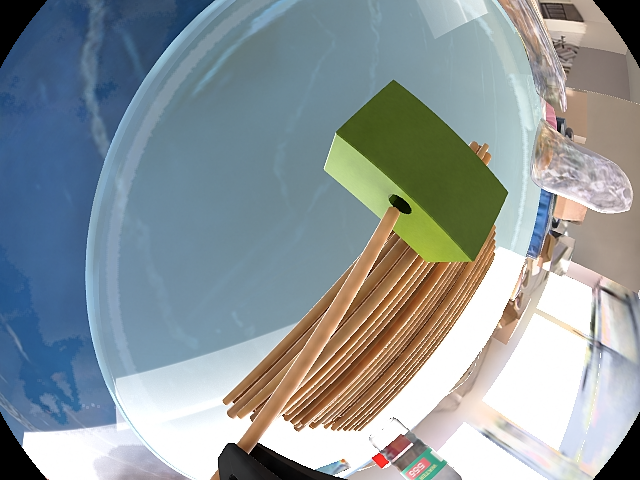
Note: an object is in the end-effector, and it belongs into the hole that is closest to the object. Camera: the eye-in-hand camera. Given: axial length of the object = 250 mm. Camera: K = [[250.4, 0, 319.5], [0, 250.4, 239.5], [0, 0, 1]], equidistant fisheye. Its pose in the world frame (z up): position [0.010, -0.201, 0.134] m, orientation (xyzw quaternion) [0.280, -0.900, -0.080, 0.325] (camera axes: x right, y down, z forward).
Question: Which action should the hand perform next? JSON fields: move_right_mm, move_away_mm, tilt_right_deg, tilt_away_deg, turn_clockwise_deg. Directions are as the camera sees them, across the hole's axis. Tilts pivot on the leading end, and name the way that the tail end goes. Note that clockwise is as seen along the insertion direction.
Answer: {"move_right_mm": 0.3, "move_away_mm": -0.3, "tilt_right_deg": -9, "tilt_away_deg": -1, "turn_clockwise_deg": 0}

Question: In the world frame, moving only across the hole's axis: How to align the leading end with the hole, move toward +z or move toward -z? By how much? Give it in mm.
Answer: +z, 0.4 mm

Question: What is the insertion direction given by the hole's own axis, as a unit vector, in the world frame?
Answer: [-0.15, -0.99, 0.00]

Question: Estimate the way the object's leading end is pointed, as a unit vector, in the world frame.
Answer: [-0.03, -0.99, -0.10]

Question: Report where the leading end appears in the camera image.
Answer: (395, 209)

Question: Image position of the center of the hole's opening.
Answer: (399, 204)

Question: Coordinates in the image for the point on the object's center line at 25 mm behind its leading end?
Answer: (363, 265)

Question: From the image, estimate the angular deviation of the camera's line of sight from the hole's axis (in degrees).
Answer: 65°

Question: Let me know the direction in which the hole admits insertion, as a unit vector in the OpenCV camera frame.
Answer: [0.64, -0.75, 0.13]

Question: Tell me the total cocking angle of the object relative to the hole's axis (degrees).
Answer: 9°
